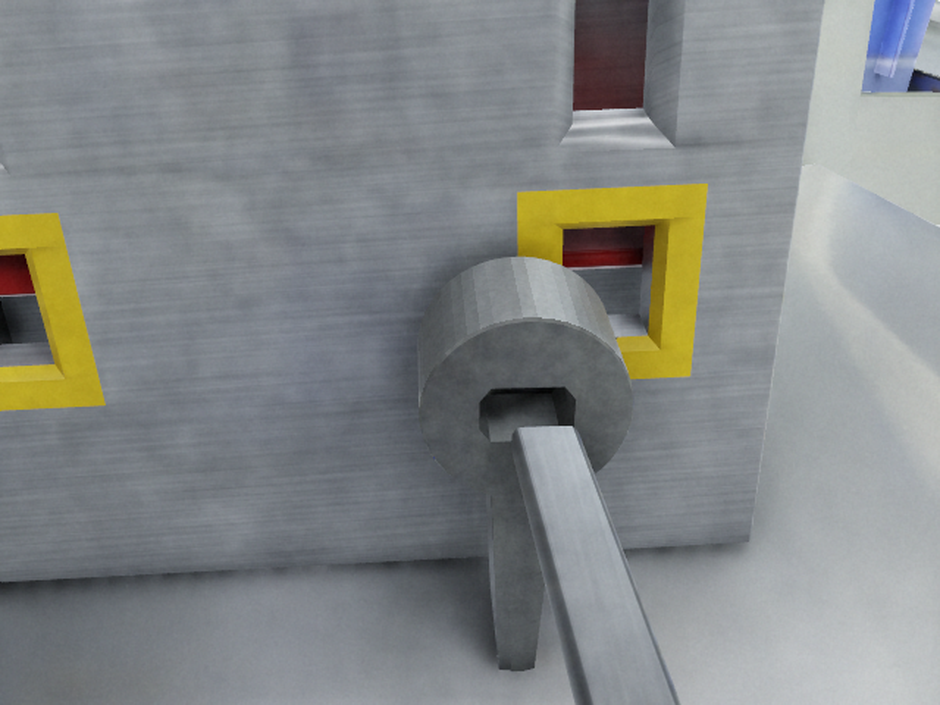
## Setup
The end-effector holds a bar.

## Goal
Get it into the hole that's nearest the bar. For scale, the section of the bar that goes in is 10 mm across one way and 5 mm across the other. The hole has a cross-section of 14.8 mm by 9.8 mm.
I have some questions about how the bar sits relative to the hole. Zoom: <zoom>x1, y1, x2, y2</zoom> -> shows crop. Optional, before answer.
<zoom>380, 290, 690, 600</zoom>
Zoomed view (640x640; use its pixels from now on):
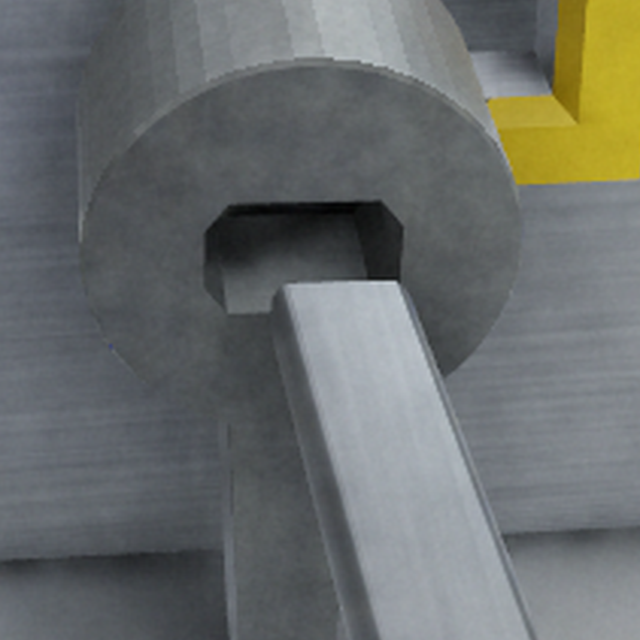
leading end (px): (337, 304)
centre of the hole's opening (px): (303, 257)
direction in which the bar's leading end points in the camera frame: [-0.09, -0.42, 0.90]
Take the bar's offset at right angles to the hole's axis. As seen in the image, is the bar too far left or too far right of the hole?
Too far right
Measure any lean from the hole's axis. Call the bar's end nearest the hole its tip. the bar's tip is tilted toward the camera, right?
no
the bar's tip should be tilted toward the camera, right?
yes
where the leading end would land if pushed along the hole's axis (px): (328, 262)
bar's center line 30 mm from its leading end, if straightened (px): (395, 588)
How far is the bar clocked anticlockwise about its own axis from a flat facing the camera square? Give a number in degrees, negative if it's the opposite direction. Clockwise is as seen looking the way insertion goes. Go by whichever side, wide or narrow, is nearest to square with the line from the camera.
-18
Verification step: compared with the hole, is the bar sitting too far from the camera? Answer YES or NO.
YES
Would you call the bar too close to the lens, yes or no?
No
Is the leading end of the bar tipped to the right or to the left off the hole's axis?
left
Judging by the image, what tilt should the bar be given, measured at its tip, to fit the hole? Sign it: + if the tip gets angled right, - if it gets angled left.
3°
